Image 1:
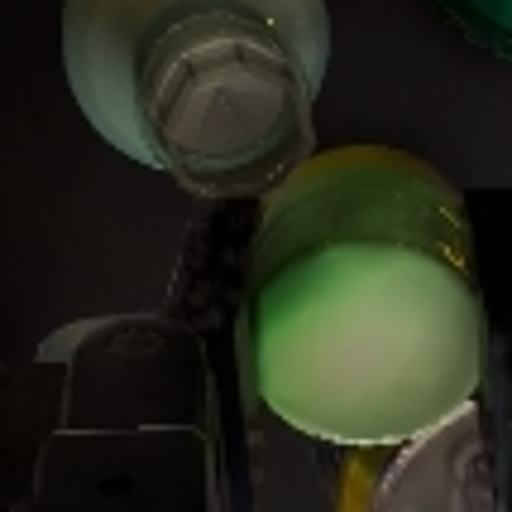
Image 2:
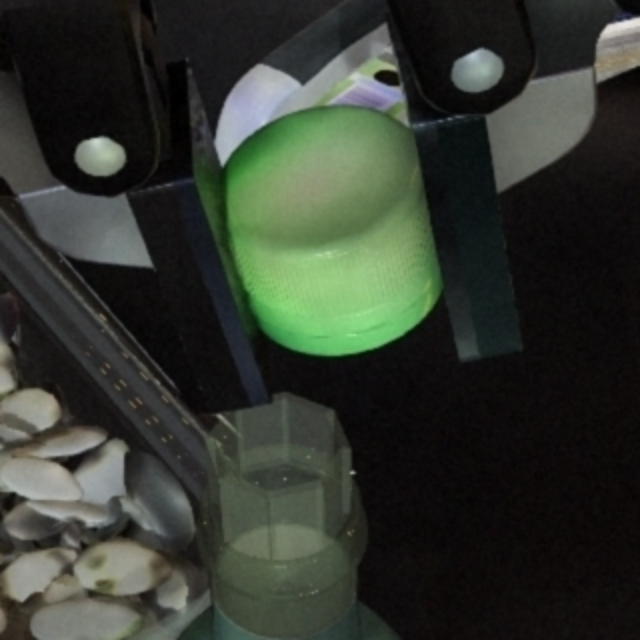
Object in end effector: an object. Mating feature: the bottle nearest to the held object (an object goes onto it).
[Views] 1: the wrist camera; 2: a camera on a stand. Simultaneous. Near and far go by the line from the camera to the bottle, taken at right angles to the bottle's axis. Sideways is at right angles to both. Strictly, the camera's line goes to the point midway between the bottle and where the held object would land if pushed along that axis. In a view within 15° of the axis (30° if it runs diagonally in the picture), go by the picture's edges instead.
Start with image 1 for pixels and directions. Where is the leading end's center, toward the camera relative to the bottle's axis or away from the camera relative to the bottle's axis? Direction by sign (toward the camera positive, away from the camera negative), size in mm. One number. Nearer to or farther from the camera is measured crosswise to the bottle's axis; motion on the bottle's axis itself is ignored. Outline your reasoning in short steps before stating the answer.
Image 1: leading end at [363, 268], bottle at [239, 137]
Image 2: leading end at [345, 277], bottle at [277, 443]
Let g be the gap along the axis, d the offset away from image 1's camera, and s the offset to the right in image 1
s ≈ 5.8 mm
In image 1 it looks 19.0 mm out along the axis: 0.28 g + 0.96 d - 0.05 s = 19.0
In image 2 it looks 20.0 mm out along the axis: 0.68 g - 0.67 d + 0.3 s = 20.0
Solving: g = 36.2 mm, d = 9.5 mm
So: -9.5
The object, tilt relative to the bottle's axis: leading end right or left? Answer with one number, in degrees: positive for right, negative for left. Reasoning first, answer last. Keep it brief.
Leading end at [363, 268]
10 mm back along its center line: [364, 310]
If it were straight, that would be at [382, 300]
The difference has a component of 20.0 px left
At about 9.51 px/mm, that's 20.0 / 9.51 = 2.1 mm
Its rear end leans asin(2.1 / 10) = 12° that way, so its leading end points right
So: +12
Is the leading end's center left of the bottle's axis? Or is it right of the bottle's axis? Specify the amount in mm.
Right, 5.8 mm
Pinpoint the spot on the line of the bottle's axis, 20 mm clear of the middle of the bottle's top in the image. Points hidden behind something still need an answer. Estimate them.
[259, 179]
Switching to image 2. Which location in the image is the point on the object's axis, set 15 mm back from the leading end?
[322, 191]
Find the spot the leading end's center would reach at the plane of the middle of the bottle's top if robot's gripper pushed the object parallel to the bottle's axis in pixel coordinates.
[345, 474]
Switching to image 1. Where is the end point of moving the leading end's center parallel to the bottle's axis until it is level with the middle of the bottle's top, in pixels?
[309, 178]
